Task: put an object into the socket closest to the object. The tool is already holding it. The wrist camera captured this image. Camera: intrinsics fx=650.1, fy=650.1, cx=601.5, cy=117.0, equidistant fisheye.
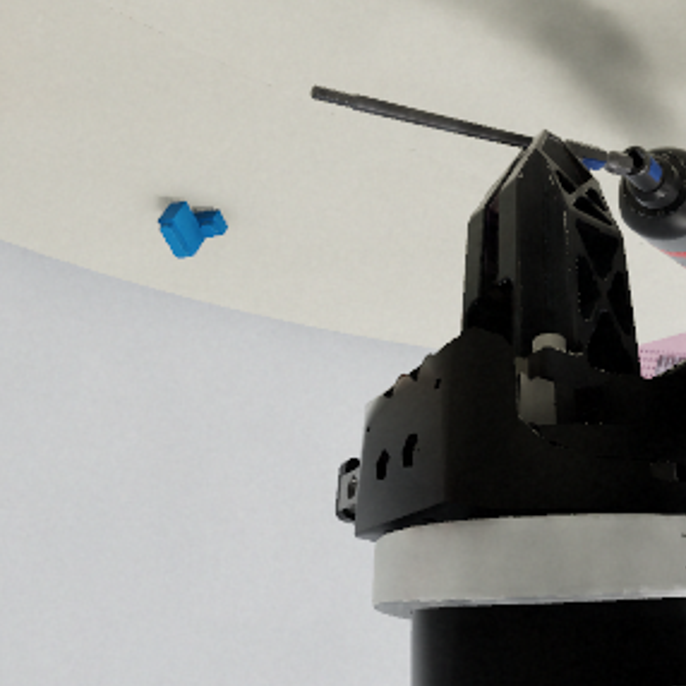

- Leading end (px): (626, 165)
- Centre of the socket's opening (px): (633, 160)
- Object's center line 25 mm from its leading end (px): (568, 152)
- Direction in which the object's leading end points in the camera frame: [0.66, 0.20, 0.72]
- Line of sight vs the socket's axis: 28°
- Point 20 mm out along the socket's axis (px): (609, 136)
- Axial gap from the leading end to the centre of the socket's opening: 3.3 mm
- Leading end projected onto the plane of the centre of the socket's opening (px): (629, 168)
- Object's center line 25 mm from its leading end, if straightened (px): (594, 134)
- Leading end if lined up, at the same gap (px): (629, 156)
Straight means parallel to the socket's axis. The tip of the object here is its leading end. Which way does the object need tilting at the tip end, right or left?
Left
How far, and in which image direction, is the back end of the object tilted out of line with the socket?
20° to the left
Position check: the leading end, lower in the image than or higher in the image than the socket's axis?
Lower
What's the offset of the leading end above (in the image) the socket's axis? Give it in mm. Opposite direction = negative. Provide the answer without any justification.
-2.5
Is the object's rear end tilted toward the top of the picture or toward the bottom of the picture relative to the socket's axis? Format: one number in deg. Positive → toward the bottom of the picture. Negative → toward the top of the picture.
7
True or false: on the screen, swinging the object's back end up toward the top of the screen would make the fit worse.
False
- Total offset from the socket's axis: 2.7 mm
